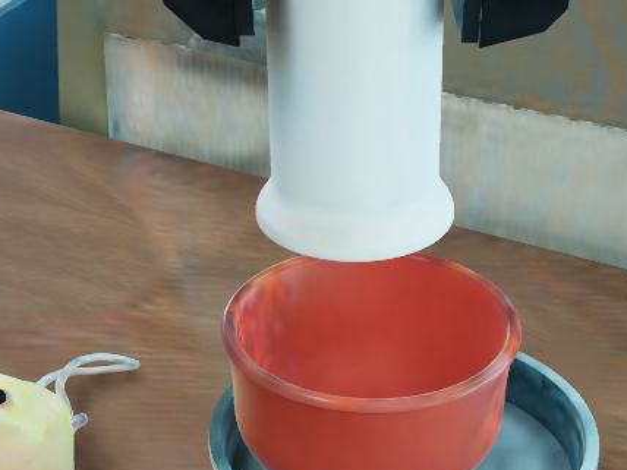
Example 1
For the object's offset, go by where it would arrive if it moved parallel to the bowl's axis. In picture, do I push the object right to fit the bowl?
Yes
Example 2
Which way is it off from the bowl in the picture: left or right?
Left
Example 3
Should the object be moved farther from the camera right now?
Yes
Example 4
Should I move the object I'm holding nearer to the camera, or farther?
I should move it farther.
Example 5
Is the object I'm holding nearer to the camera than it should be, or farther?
It's nearer than it should be.
